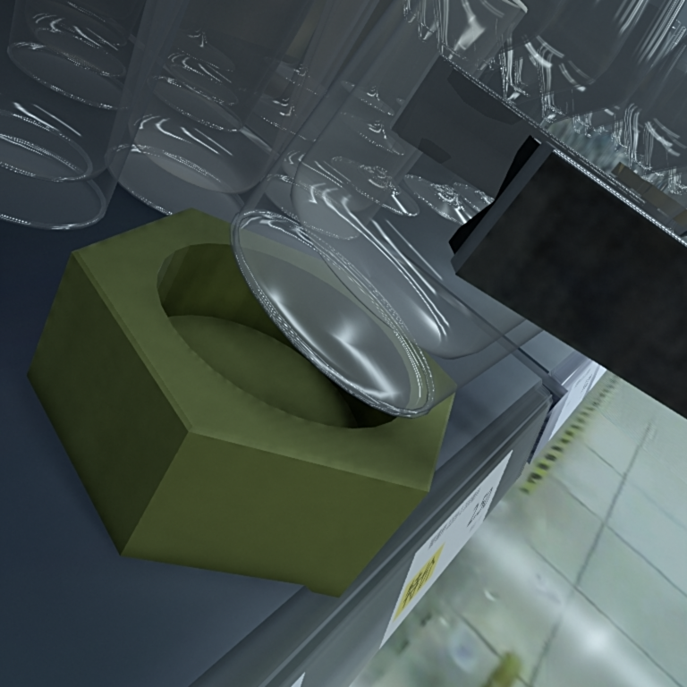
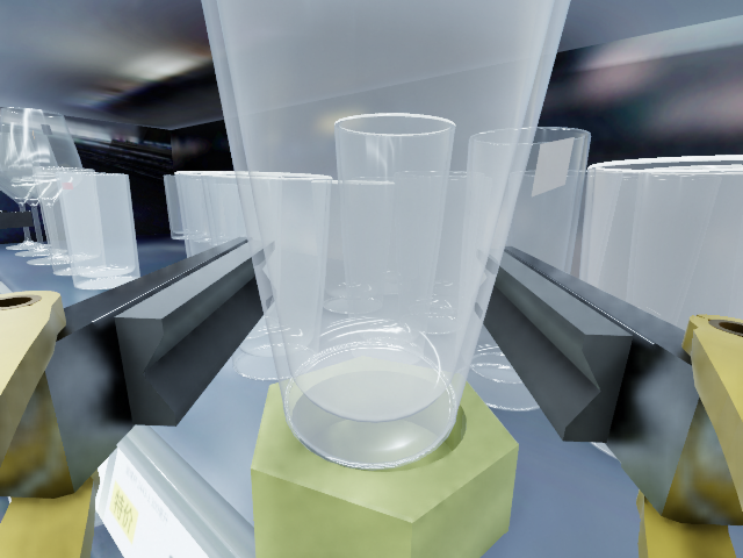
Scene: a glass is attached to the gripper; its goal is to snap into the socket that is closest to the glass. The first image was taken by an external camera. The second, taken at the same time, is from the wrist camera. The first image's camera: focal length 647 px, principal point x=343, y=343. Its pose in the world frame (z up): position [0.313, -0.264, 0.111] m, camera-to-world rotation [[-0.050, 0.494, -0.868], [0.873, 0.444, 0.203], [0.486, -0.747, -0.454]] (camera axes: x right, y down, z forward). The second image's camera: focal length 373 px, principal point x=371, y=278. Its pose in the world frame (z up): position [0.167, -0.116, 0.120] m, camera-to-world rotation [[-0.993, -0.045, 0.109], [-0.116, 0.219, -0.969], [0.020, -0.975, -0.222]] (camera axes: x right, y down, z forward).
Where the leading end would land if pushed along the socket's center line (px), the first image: x=314, y=343
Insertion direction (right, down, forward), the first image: [-0.49, 0.75, 0.45]
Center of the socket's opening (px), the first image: x=292, y=326
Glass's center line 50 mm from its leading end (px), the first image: x=500, y=151

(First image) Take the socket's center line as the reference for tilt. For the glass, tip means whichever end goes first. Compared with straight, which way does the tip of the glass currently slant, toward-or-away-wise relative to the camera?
Toward the camera

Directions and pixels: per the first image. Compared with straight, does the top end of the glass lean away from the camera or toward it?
away
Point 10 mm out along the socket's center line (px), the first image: x=311, y=293
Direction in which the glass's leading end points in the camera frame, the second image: [-0.03, 0.89, 0.45]

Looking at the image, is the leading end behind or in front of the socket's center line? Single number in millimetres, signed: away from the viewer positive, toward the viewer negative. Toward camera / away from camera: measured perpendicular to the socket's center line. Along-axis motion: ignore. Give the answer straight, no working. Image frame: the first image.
-1.6

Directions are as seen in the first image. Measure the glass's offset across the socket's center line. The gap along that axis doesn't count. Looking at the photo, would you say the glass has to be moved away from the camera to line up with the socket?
Yes
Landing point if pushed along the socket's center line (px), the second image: x=370, y=418
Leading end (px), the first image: x=333, y=313
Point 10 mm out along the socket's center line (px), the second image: x=379, y=386
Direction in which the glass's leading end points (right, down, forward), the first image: [-0.68, 0.64, 0.36]
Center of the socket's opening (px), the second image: x=378, y=409
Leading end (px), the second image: x=370, y=396

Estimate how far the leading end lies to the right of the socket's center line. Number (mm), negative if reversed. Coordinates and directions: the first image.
6.7

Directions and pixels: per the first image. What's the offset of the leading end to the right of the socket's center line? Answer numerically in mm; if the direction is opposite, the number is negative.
6.7
